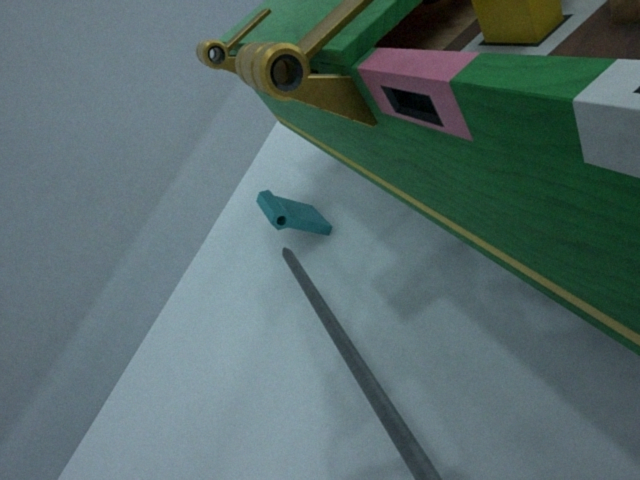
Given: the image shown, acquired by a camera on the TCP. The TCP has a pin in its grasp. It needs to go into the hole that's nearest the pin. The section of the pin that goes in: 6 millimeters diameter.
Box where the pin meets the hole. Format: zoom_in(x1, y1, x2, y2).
zoom_in(230, 190, 330, 290)
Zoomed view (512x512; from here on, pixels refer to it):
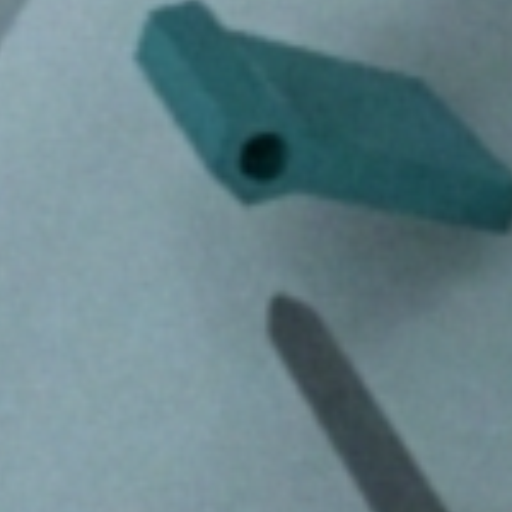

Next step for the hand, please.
Tilt the pin's back end 2 degrees right and 4 degrees down in the image, pivoting on its leading end. Shift the pin 8.8 mm right and 1.1 mm up in the image. Then push it straight in.

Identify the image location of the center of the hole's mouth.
(264, 157)

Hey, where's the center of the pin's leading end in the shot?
(278, 302)

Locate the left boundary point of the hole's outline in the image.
(238, 161)

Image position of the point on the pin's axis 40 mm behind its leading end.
(390, 481)

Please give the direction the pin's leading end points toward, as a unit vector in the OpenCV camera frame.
[-0.34, -0.39, 0.85]

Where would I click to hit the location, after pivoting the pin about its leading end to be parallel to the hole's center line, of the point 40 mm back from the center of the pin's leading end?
(405, 500)

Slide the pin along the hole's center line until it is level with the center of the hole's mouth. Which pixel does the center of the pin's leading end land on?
(197, 176)

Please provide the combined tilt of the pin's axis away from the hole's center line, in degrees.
4 degrees
